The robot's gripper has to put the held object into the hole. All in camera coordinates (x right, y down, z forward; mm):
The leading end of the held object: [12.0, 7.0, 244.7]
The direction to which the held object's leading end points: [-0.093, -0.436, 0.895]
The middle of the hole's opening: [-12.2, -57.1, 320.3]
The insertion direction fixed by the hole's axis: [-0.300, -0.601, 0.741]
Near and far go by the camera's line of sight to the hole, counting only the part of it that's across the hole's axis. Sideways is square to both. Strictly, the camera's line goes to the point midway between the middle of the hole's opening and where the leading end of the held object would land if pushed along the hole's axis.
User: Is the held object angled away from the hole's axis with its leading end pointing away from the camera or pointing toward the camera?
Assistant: away

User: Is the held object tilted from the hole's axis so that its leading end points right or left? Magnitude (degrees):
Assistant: right, 5 degrees

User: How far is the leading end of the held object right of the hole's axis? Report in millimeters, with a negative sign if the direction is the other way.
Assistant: -7
